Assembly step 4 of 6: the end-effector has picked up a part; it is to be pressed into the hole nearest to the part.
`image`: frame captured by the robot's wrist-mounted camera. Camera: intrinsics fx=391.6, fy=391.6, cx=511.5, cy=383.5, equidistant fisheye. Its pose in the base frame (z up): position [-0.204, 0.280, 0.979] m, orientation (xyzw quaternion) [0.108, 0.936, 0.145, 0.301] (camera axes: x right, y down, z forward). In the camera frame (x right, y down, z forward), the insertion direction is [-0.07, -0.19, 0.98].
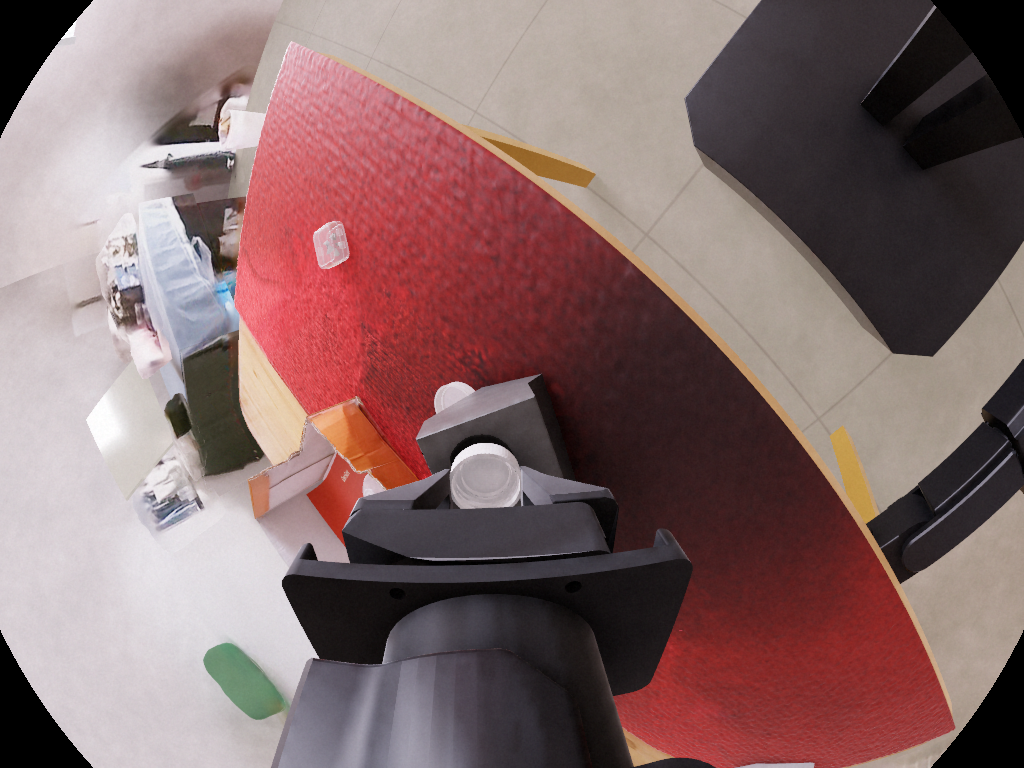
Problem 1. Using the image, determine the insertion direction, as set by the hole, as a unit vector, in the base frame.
[0.62, 0.00, -0.79]
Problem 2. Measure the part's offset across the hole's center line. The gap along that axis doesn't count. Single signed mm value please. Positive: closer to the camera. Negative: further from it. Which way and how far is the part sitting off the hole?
2.1
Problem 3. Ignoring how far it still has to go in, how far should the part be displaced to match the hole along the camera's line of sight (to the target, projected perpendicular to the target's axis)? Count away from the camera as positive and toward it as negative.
+2.1 mm
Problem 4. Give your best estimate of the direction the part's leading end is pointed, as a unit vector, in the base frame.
[0.59, -0.10, -0.80]
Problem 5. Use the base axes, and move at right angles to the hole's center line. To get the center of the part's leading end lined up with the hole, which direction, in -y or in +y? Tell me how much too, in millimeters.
1.5 mm +y
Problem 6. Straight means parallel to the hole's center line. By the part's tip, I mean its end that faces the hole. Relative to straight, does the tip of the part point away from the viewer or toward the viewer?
toward
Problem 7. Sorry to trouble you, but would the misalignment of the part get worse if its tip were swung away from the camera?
No
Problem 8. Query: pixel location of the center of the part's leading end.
x=485, y=471
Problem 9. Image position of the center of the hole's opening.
x=482, y=465
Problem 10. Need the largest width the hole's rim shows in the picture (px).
66
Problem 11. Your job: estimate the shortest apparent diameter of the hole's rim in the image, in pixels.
60
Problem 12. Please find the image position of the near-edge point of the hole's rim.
x=481, y=434
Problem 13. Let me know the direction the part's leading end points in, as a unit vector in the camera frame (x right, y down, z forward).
[-0.07, -0.30, 0.95]
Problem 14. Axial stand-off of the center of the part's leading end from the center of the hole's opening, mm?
12.8 mm
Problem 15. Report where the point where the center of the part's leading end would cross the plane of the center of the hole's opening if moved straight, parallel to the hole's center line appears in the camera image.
x=485, y=461
